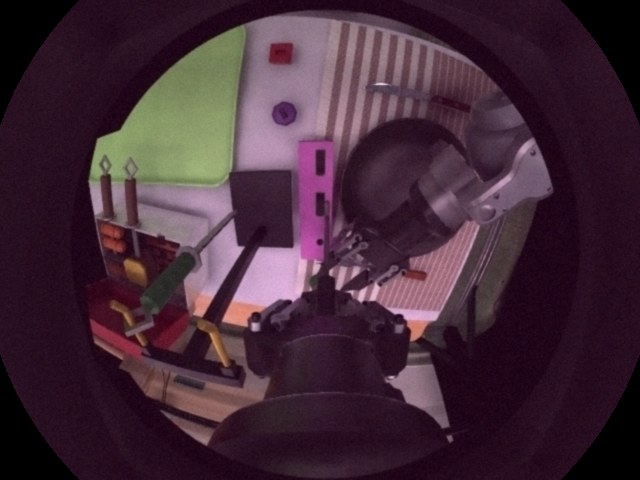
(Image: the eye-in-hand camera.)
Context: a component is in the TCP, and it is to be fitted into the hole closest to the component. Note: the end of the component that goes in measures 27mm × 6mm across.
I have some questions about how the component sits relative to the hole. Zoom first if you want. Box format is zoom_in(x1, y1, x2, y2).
zoom_in(260, 140, 400, 280)
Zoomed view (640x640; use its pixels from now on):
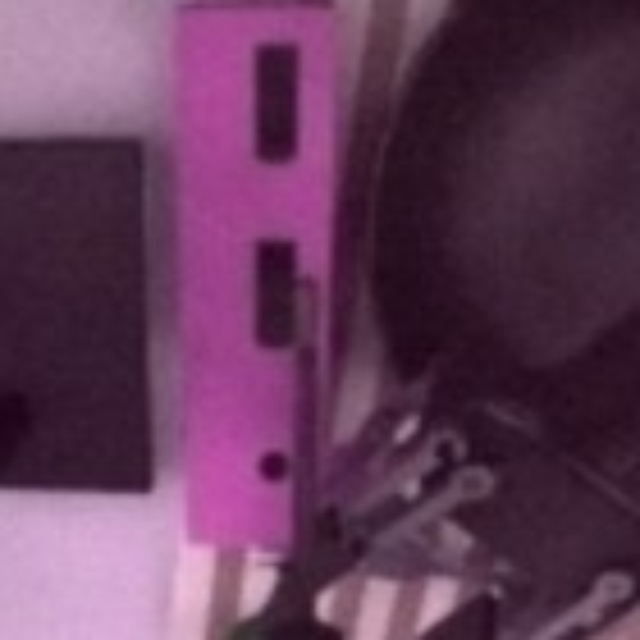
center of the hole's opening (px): (275, 295)
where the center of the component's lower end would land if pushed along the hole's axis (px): (306, 289)
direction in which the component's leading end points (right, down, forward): [0.03, -0.80, 0.60]
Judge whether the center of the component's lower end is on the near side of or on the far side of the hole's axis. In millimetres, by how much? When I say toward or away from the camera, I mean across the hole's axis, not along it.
2.2 mm to the near side
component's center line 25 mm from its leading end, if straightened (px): (307, 344)
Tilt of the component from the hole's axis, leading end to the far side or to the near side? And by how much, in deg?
27 degrees to the near side
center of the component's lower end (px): (306, 312)
